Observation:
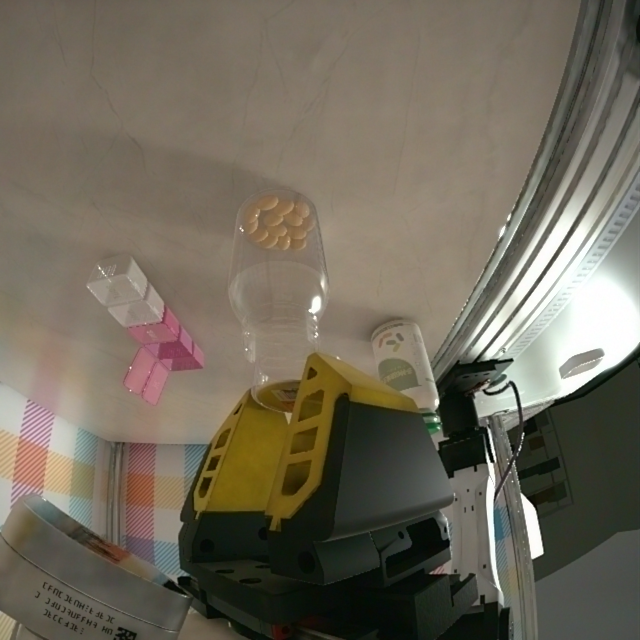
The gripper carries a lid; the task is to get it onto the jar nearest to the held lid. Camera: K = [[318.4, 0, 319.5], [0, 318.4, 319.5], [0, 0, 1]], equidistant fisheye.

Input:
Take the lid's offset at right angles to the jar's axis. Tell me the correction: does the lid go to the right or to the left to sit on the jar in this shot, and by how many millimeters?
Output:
To the left, 8 millimeters
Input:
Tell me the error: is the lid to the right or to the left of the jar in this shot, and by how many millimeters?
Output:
To the right, 8 millimeters
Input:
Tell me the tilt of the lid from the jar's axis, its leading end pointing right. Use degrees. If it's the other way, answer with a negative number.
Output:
7
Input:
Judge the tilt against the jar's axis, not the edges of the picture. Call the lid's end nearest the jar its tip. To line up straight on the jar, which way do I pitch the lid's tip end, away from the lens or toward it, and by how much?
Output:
Toward the lens, 2°
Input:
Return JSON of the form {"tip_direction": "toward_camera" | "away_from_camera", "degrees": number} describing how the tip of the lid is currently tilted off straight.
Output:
{"tip_direction": "away_from_camera", "degrees": 2}
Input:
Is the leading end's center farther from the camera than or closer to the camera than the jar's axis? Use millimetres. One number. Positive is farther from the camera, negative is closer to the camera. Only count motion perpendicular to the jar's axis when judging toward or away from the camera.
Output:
3
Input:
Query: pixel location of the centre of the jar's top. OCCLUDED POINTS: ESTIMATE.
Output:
(281, 352)
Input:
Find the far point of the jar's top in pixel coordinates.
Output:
(282, 369)
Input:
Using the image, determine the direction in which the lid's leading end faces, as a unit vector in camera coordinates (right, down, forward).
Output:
[0.03, -0.80, 0.59]
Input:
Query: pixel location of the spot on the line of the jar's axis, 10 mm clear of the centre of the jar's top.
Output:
(281, 373)
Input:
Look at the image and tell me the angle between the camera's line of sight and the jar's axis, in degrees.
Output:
62
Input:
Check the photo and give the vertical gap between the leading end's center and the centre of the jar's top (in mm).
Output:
6
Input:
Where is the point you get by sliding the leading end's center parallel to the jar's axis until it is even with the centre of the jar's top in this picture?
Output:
(298, 355)
